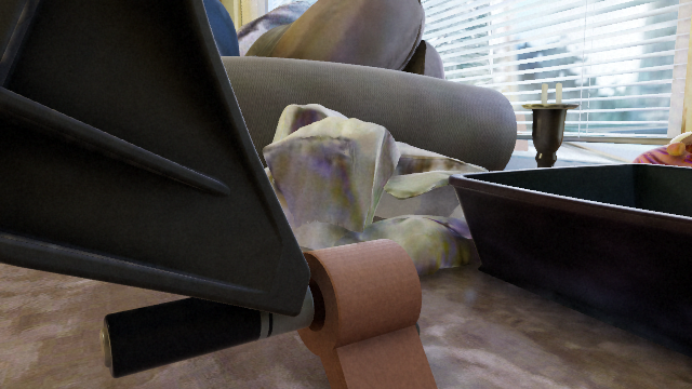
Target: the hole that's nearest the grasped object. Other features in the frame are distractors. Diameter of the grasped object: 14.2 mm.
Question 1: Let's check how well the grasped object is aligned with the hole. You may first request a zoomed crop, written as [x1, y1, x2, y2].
[80, 109, 360, 389]
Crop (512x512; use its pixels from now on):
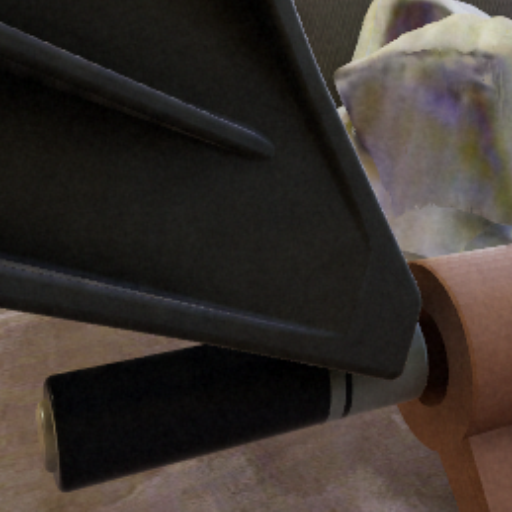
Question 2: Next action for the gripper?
Shift the grasped object 1.4 mm toward the bottom of the picture and 2.3 mm away from the viewer. Then guide it straight in.
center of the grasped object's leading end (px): (413,349)
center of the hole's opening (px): (422,356)
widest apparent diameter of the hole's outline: 103 px
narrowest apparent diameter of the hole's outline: 45 px
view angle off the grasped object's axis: 64.1°
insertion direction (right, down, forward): [0.84, -0.08, 0.54]
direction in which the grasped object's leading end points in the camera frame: [0.84, -0.09, 0.54]
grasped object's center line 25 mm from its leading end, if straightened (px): (250,386)
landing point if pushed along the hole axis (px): (427,346)
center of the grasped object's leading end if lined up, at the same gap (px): (408,360)
